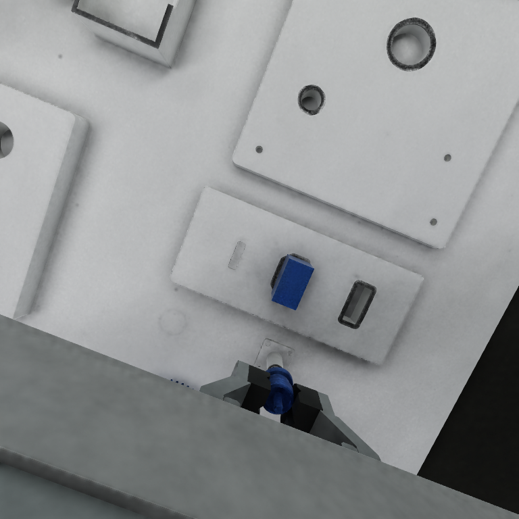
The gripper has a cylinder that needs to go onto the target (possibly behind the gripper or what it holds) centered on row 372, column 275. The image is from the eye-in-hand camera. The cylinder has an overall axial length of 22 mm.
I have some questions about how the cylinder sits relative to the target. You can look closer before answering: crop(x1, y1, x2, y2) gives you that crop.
crop(230, 310, 330, 410)
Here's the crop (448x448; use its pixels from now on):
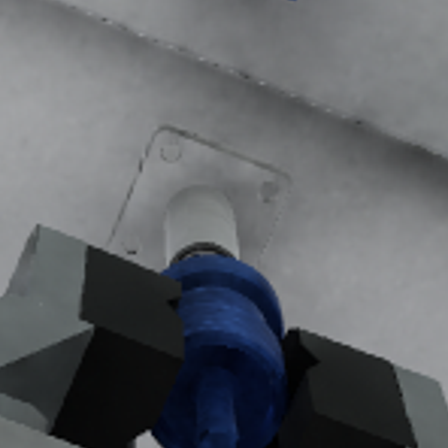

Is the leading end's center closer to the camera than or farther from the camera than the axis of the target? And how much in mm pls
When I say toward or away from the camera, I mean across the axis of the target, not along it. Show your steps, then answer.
Leading end at [209, 318], target at [204, 280]
Gap along the axis ≈ 14.5 mm
Pushed straight on, it lands at [204, 251]
Its miss has a component of 28.8 px closer to the camera
Scale that way ≈ 8.62 px/mm
Offset = 28.8 / 8.62 = 3.3 mm
Answer: closer, 3.3 mm

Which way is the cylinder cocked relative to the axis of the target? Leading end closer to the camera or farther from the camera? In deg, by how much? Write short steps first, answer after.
If it were straight, the cylinder would be seen about 28° from end-on
It's seen about 28° from end-on
Its back end leans 28 - 28 = 0°
Answer: 0 degrees

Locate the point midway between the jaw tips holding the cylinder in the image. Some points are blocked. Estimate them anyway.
[202, 358]

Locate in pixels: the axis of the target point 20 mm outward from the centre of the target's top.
[210, 380]

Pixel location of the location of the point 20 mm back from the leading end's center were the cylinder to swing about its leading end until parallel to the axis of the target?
[217, 435]

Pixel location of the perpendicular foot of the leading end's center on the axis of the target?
[208, 350]
